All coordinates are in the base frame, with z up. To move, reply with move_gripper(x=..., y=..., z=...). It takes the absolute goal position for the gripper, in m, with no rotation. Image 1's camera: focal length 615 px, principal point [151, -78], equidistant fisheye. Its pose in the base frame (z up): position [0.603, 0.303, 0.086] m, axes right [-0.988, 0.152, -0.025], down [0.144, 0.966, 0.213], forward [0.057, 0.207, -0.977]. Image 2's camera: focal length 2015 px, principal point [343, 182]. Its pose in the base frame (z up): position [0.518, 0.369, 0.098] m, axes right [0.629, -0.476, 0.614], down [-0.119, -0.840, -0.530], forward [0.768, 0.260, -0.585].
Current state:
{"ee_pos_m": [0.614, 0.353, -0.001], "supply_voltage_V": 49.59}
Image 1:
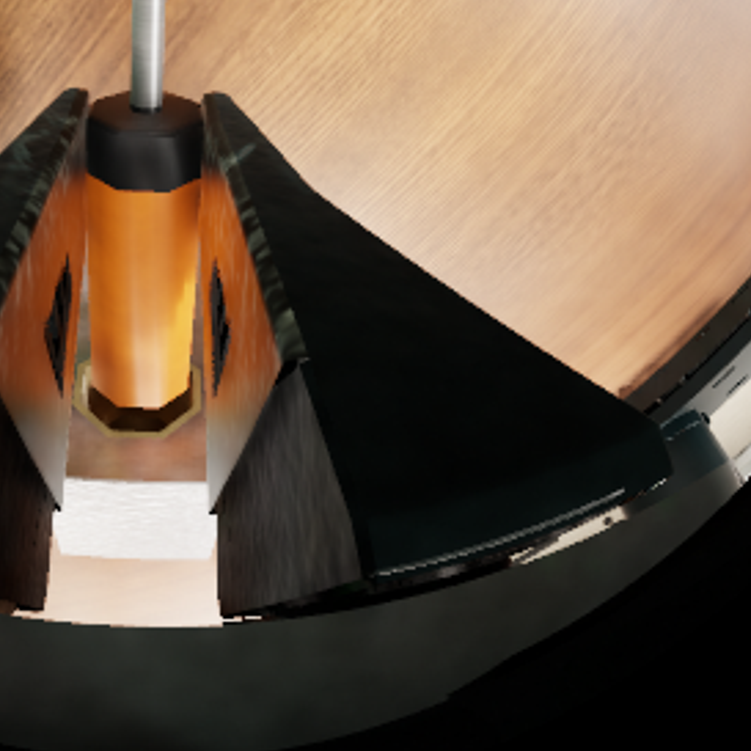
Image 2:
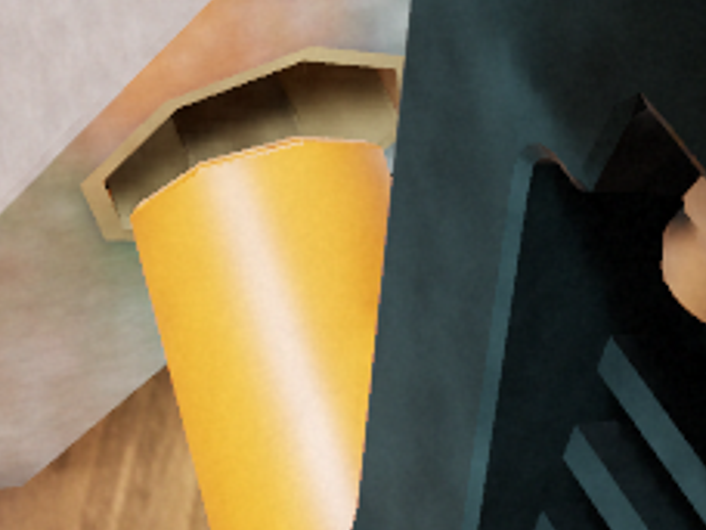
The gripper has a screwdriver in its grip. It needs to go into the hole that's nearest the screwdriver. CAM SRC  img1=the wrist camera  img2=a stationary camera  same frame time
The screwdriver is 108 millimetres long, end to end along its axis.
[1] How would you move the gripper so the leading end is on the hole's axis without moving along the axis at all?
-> move_gripper(x=0.614, y=0.353, z=0.000)
